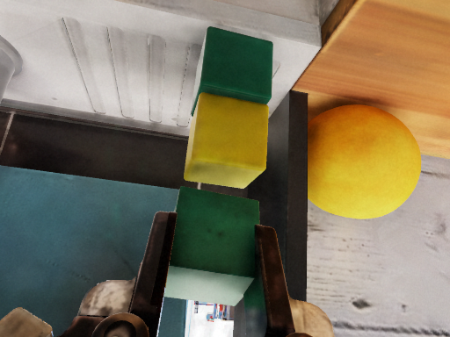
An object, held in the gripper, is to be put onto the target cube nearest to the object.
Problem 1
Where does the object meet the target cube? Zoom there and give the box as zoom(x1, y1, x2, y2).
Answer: zoom(110, 120, 310, 320)
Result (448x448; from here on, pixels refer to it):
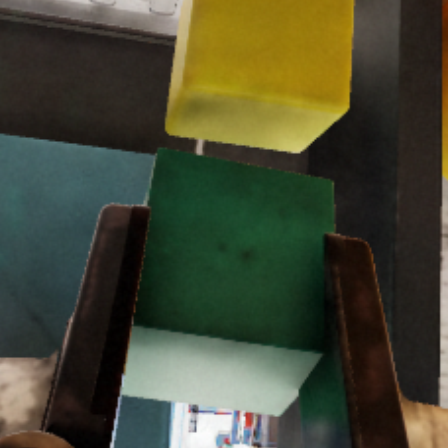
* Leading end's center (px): (228, 208)
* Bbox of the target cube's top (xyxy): [163, 89, 349, 155]
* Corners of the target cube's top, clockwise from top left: (181, 89), (349, 114), (301, 155), (163, 136)
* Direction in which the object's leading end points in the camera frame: [0.05, -0.76, 0.65]
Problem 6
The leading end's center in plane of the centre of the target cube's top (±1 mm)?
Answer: No
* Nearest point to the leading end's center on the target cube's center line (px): (241, 212)
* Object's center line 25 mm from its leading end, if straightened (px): (214, 359)
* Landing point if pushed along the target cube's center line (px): (236, 121)
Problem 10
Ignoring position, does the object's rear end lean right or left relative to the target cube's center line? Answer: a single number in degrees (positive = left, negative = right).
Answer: 0
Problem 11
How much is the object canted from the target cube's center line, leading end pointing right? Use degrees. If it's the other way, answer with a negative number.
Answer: 0
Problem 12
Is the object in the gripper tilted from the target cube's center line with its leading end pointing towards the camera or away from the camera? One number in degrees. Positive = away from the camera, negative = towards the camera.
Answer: 22
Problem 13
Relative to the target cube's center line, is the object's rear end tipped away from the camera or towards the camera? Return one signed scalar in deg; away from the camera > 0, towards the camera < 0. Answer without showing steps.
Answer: -22
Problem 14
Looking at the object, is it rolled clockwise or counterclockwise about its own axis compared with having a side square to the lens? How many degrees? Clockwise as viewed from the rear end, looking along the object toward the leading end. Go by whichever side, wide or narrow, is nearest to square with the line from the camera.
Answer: Clockwise, 10°
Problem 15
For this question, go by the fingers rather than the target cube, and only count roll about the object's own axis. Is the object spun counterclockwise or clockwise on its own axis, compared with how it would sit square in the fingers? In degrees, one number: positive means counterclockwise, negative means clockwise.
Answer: -4
